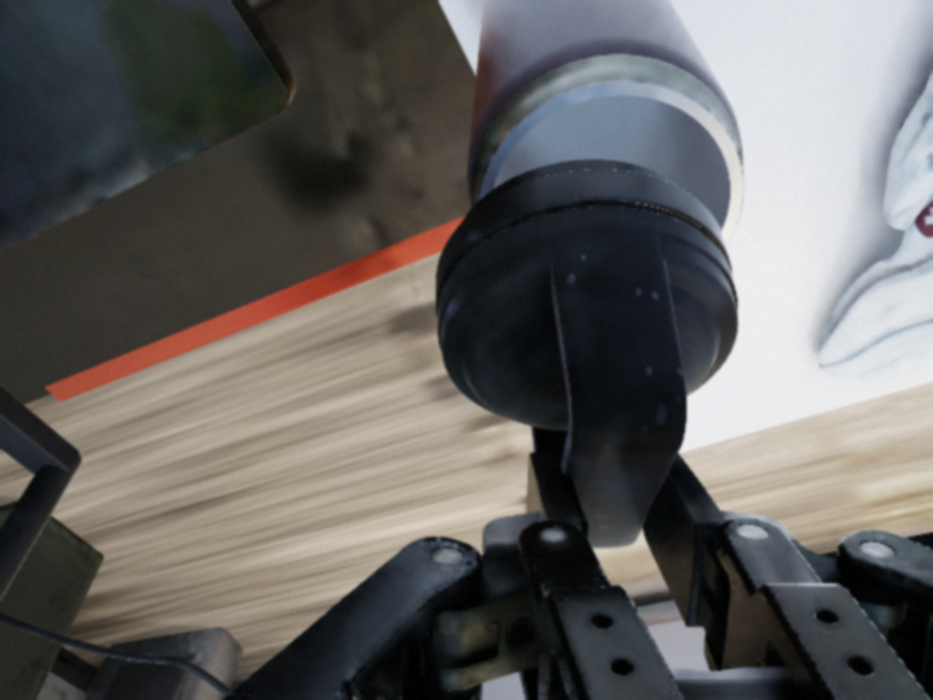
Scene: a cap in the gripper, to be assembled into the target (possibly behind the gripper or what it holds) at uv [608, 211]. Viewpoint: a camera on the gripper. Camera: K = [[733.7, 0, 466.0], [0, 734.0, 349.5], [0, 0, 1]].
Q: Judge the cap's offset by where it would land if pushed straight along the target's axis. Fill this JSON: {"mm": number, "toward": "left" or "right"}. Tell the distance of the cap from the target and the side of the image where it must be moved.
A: {"mm": 11.5, "toward": "right"}
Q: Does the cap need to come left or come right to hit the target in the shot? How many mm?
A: Right, 11.5 mm
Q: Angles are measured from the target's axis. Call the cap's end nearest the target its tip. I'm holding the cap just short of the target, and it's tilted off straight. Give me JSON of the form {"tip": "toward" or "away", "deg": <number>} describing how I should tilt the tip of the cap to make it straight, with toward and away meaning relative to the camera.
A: {"tip": "away", "deg": 14}
